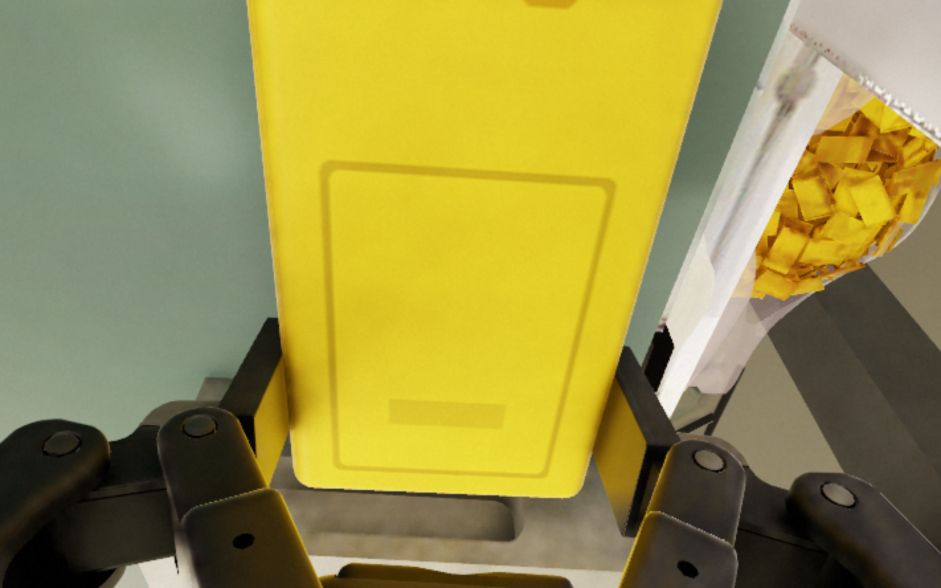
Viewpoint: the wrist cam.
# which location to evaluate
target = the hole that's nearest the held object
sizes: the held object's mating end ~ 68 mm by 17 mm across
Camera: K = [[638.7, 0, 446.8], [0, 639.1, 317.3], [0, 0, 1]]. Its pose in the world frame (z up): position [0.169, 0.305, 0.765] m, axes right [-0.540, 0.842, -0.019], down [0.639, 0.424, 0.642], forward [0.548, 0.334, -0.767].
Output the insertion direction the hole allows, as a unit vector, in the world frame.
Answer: [0.88, 0.48, 0.00]
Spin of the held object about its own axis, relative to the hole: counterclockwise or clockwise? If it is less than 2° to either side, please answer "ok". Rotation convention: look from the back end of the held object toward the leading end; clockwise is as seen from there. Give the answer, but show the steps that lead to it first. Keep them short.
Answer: Across its leading end, its midline runs from (304, 467) to (571, 479)
Matched to the hole, that would run from (304, 466) to (571, 481)
So it's rolled about 1° counterclockwise
Answer: ok
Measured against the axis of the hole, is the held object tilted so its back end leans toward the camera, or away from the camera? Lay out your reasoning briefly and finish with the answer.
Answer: If it were straight, the held object would be seen about 36° from end-on
It's seen about 41° from end-on
Its back end leans 41 - 36 = 5° away from the camera, so its leading end points toward the camera
Answer: away
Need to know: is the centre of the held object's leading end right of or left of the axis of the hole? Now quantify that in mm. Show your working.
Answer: Leading end at (438, 473), hole at (383, 496)
Gap along the axis ≈ 13.9 mm
Pushed straight in, it lands at (435, 506)
Its miss has a component of 53.0 px right
Scale that way ≈ 3.88 px/mm
Offset = 53.0 / 3.88 = 13.7 mm
Answer: 13.7 mm right
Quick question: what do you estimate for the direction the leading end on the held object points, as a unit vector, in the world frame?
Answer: [0.87, 0.48, 0.08]
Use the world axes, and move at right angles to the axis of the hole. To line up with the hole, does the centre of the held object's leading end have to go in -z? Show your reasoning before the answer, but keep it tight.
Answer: Move right ≈ -13.7 mm, along [-0.48, 0.88, -0.02]
Move away from the camera ≈ 2.2 mm, along [0.01, -0.01, -1.00]
z: -13.7 × -0.02 + 2.2 × -1.0 = -1.9 mm
Answer: yes
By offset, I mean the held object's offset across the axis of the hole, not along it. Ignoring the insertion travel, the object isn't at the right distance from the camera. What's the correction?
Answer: Move it farther from the camera.
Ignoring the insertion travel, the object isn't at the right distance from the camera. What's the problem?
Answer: It's too close to the camera.
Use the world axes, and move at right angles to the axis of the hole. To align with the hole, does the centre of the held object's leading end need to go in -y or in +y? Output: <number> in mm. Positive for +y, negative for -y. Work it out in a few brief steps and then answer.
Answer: Move right ≈ -13.7 mm, along [-0.48, 0.88, -0.02]
Move away from the camera ≈ 2.2 mm, along [0.01, -0.01, -1.00]
y: -13.7 × 0.88 + 2.2 × -0.01 = -12.1 mm
Answer: -12.1
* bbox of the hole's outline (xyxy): [229, 454, 526, 543]
